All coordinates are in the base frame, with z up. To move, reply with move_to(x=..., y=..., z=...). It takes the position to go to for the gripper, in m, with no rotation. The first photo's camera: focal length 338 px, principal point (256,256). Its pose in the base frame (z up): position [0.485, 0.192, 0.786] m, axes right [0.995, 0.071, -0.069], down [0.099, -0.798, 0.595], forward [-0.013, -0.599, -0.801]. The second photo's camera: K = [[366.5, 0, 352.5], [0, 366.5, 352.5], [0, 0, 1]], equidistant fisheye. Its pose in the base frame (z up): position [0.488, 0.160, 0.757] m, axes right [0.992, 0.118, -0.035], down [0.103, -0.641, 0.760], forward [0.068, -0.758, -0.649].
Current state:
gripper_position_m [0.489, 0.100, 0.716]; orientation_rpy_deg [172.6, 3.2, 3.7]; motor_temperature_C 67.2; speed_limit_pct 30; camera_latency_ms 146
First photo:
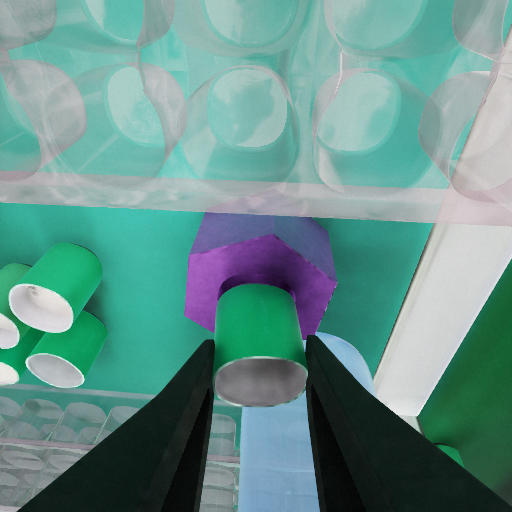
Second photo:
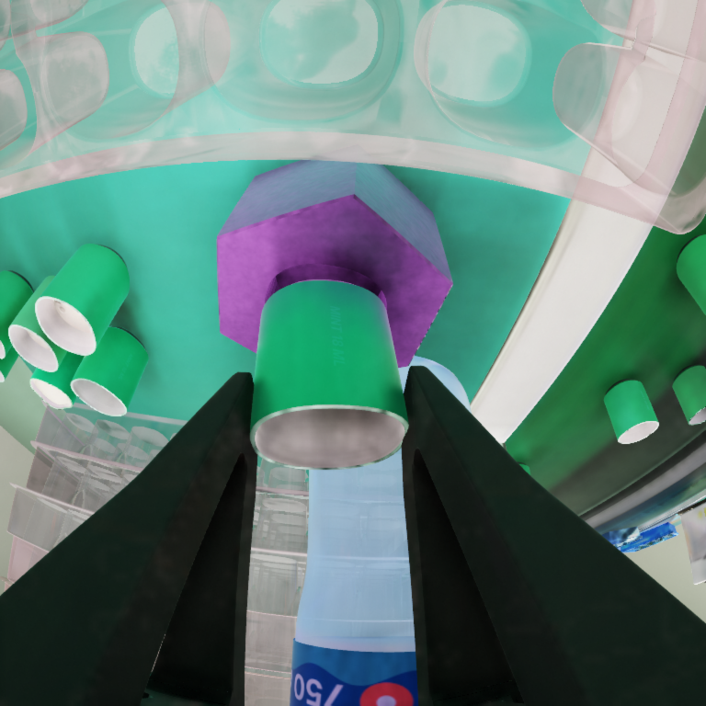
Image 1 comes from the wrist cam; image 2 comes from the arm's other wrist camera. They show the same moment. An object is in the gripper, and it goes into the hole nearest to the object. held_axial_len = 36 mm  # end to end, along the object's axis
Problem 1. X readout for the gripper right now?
0.489

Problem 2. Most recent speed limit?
30%
